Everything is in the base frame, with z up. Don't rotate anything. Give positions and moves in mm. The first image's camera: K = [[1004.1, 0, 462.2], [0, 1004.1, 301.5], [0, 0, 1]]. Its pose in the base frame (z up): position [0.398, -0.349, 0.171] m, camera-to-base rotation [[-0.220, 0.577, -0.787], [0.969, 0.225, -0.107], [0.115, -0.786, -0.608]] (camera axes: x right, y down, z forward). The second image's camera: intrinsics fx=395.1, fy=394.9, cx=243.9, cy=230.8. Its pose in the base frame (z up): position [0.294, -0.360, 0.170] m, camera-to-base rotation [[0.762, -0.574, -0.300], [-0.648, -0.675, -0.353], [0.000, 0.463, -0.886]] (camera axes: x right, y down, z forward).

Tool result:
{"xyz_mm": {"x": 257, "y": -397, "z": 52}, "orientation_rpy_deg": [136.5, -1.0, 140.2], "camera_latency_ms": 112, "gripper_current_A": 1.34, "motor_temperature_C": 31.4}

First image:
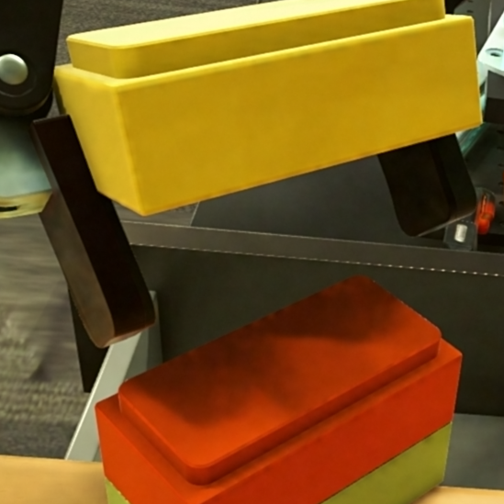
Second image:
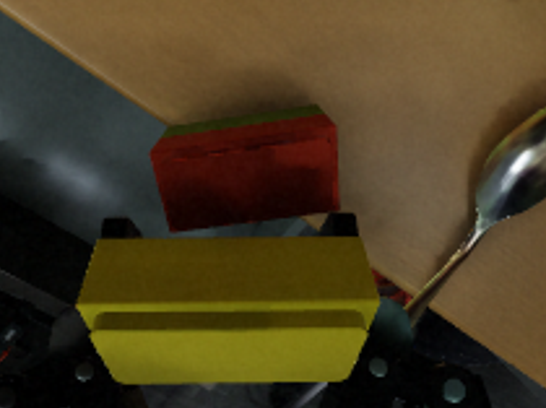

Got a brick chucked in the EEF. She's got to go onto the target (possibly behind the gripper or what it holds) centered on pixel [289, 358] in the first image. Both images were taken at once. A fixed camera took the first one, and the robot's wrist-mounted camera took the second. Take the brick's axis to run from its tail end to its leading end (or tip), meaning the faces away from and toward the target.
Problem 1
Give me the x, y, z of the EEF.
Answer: {"x": 257, "y": -397, "z": 52}
